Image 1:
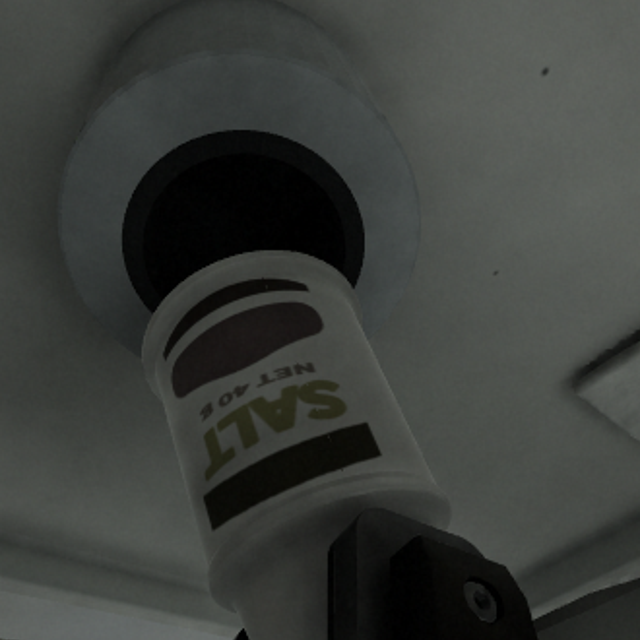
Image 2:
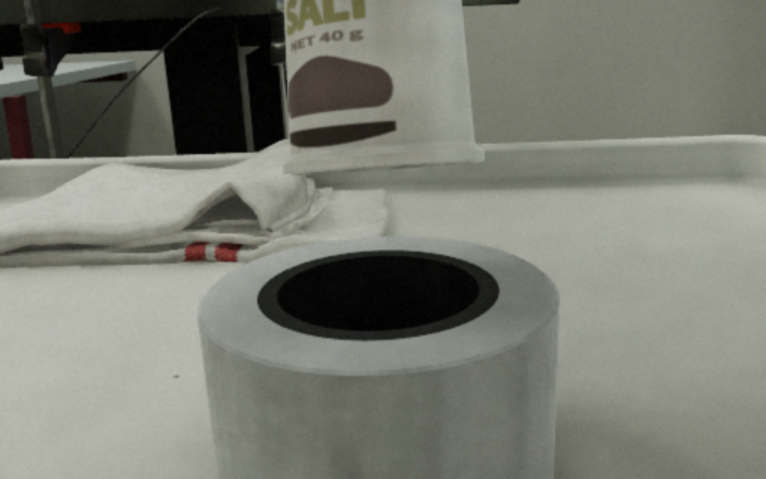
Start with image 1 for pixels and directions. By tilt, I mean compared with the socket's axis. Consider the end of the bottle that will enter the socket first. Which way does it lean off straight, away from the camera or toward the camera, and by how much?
Toward the camera, 6°
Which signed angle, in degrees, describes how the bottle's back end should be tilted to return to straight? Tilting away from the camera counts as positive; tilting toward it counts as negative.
-6°
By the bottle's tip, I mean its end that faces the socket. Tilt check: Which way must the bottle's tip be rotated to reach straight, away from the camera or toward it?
The tip must be rotated 6° away from the camera.
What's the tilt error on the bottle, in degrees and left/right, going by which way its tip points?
12° left
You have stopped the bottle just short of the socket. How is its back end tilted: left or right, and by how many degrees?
Right, 12°
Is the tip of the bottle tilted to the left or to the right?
The tip is tilted to the left.
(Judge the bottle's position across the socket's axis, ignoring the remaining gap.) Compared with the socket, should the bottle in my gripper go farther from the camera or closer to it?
It should go closer to the camera.
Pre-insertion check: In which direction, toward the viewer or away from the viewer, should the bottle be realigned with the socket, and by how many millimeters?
Toward the viewer, 3.4 mm
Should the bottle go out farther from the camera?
No
